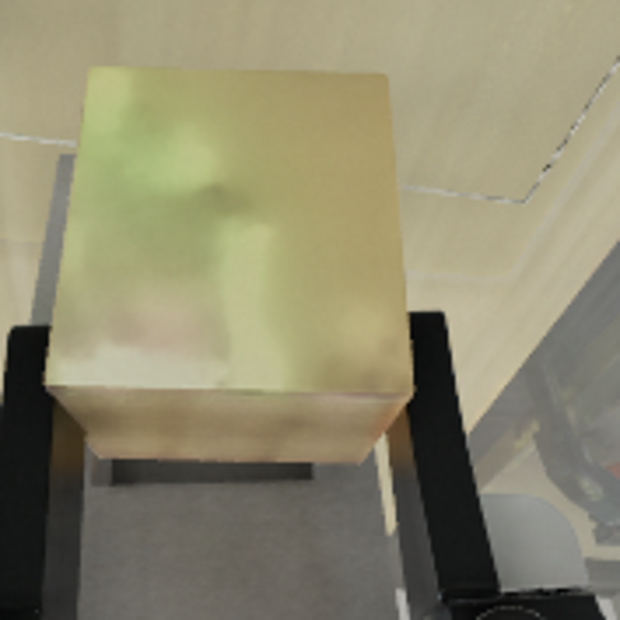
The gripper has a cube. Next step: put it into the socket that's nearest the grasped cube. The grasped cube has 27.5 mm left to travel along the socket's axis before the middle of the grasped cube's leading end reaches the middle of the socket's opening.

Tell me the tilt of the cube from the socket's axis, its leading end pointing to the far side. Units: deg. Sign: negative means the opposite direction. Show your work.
If it were straight, the cube would be seen about 33° from end-on
It's seen about 20° from end-on
Its back end leans 33 - 20 = 13° to the near side, so its leading end points to the far side
Answer: 13

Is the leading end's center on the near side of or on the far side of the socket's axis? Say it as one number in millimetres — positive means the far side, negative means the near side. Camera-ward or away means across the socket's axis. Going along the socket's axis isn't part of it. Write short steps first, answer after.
Leading end at (233, 325), socket at (209, 369)
Gap along the axis ≈ 27.5 mm
Pushed straight in, it lands at (233, 394)
Its miss has a component of 25.7 px to the near side
Scale that way ≈ 3.98 px/mm
Offset = 25.7 / 3.98 = 6.5 mm
Answer: -6.5

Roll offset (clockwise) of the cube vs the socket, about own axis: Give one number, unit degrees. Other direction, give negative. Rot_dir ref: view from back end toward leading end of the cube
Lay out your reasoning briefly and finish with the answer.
Across its leading end, its midline runs from (110, 322) to (356, 328)
Matched to the socket, that would run from (110, 327) to (355, 322)
So it's rolled about 3° clockwise
Answer: 3
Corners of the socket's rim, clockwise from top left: (110, 277), (308, 273), (329, 480), (89, 486)
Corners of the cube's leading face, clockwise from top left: (123, 205), (350, 211), (362, 464), (96, 458)
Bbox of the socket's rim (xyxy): [89, 273, 329, 486]
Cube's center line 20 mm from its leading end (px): (233, 284)
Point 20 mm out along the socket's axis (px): (207, 319)
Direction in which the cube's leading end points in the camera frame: [-0.01, 0.46, 0.89]
